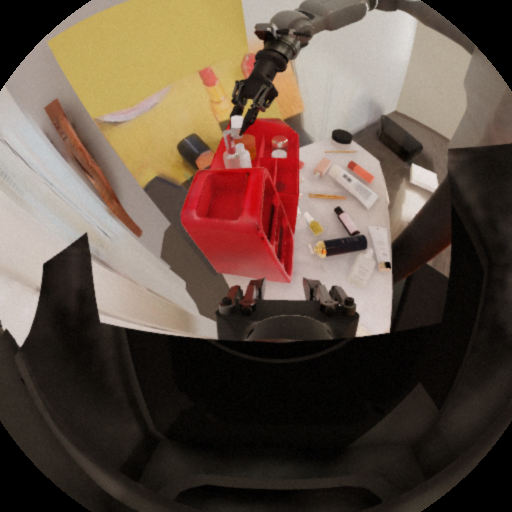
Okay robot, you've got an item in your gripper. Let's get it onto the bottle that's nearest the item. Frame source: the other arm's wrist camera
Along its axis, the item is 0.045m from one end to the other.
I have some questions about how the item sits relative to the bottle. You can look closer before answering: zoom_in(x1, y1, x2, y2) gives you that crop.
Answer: zoom_in(180, 80, 280, 180)
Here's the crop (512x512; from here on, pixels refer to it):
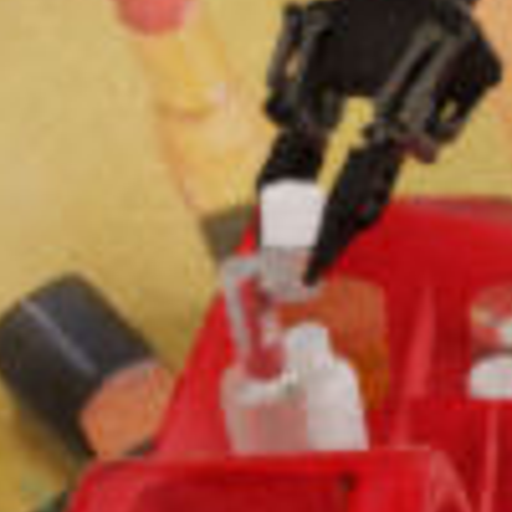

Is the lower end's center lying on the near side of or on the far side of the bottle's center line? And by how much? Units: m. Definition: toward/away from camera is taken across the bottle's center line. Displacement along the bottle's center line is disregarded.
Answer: Hard to tell from this view: probably between 0.010 m to the near side and 0.007 m to the far side. I'd look again from closer, or from another side.

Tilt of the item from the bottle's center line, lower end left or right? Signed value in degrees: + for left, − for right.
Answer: 11

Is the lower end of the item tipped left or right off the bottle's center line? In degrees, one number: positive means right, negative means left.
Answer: -11

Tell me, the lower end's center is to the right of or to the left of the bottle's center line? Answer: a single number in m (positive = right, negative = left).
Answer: -0.002

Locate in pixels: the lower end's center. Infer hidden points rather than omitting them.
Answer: (290, 291)

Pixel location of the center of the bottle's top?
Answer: (303, 337)

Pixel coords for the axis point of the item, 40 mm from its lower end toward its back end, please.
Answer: (293, 200)

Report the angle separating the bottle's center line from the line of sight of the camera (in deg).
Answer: 56°

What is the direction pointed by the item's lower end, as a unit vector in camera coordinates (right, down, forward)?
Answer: [-0.07, 0.60, 0.80]

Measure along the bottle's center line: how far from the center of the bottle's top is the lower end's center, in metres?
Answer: Hard to tell at this size: about 0.006 to 0.054 m. A closer look would settle it.

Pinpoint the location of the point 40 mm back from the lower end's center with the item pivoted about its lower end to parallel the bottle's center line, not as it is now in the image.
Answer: (273, 208)

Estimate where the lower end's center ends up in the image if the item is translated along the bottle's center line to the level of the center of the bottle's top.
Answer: (299, 339)
